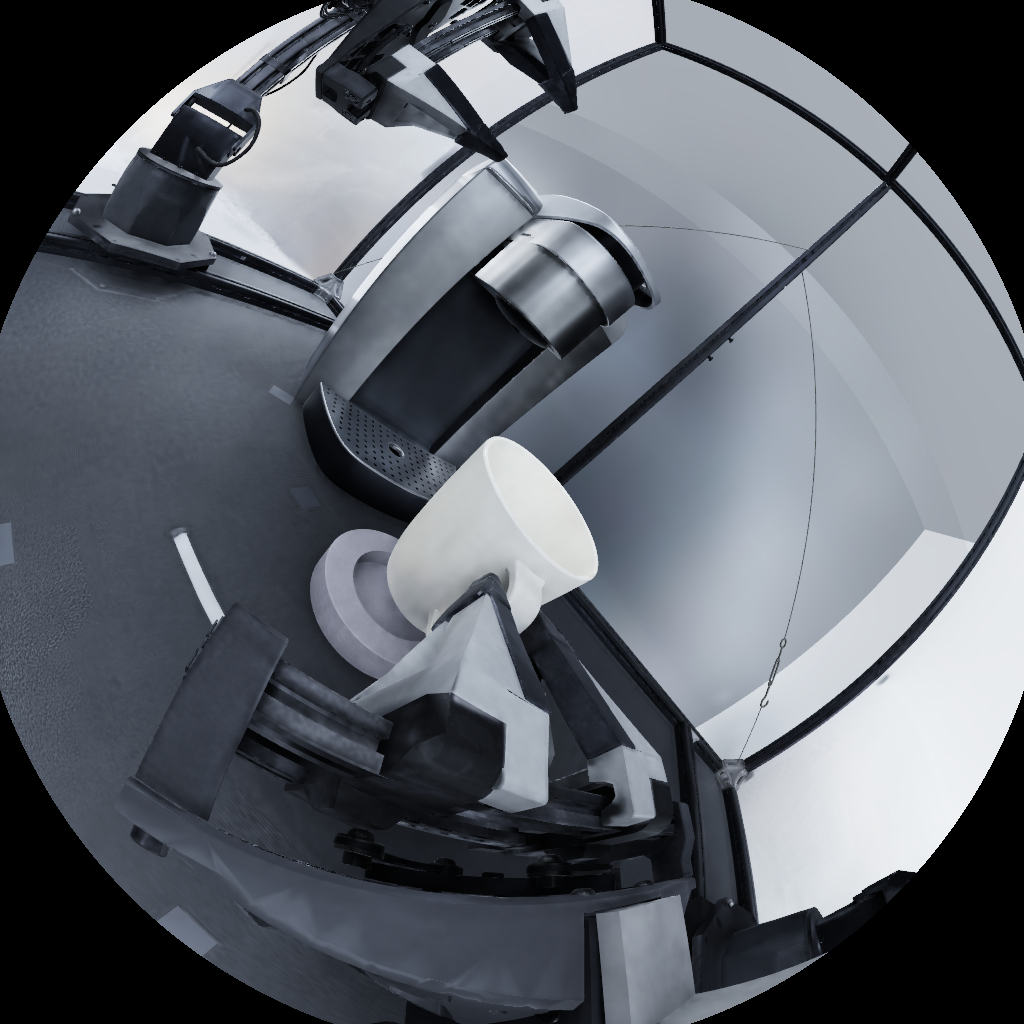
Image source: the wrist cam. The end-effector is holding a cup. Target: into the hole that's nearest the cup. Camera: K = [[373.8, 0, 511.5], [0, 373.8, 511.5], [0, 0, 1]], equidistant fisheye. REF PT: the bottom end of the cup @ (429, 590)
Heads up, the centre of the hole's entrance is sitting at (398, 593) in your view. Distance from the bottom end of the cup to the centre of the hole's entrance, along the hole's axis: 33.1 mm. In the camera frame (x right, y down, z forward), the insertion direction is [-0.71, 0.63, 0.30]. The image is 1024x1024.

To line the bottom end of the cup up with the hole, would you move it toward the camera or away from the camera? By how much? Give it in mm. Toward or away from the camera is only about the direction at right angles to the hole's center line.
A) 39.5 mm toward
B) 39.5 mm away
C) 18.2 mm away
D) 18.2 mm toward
C

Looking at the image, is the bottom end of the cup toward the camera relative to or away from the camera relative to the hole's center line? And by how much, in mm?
18.2 mm toward

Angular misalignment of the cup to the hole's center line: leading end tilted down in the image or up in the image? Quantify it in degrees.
3.6° up

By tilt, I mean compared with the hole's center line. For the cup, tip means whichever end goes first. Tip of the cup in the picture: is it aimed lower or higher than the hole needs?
higher

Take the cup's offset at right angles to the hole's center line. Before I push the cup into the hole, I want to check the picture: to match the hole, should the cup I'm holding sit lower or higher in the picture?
higher

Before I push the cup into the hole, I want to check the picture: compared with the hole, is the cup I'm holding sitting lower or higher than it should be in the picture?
lower

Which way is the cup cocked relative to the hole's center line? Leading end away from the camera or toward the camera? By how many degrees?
6.5° away

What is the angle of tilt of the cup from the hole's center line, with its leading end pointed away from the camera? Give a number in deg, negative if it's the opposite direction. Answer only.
6.5
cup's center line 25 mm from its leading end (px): (458, 569)
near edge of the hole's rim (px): (371, 617)
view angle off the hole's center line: 51.2°
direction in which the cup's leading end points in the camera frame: [-0.73, 0.56, 0.41]
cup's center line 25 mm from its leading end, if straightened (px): (458, 565)
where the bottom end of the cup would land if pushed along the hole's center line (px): (397, 618)
